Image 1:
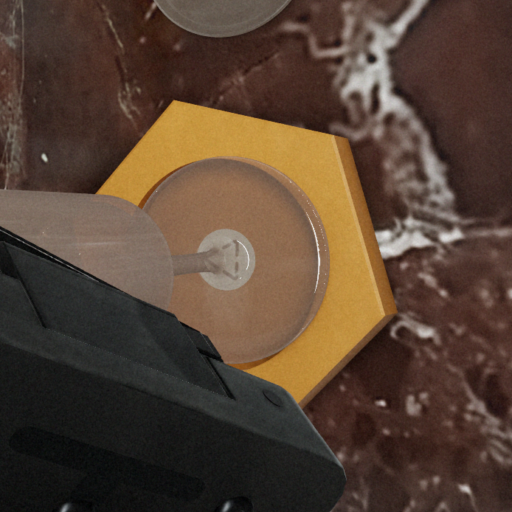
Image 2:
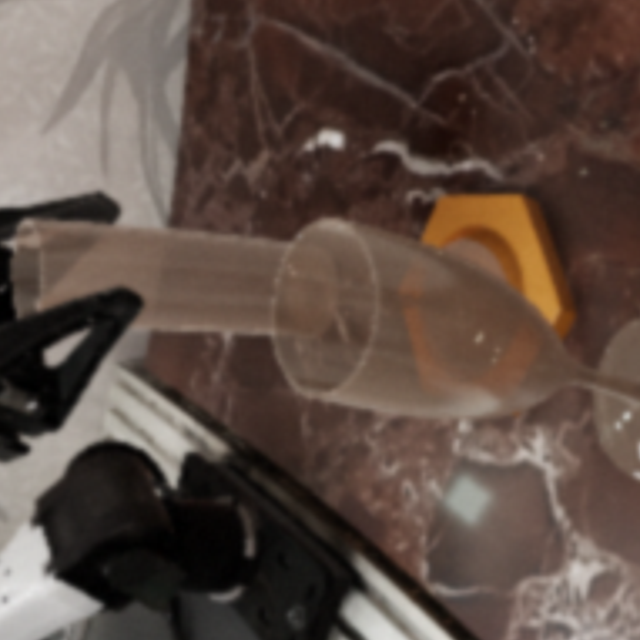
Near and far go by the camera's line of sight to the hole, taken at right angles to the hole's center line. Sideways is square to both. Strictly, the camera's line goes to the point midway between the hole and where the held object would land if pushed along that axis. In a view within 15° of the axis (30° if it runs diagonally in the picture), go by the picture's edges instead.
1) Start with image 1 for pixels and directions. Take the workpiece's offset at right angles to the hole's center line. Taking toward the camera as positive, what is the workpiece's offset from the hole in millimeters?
7.1 mm

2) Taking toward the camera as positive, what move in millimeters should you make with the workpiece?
-7.1 mm

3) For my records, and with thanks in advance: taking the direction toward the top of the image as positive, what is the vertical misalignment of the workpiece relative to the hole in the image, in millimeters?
+1.8 mm

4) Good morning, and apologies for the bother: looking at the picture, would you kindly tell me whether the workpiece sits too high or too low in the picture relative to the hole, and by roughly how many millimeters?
Too high, by 1.8 mm

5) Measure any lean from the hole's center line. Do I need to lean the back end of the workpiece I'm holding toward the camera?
No.

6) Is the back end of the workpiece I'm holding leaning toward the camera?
Yes.
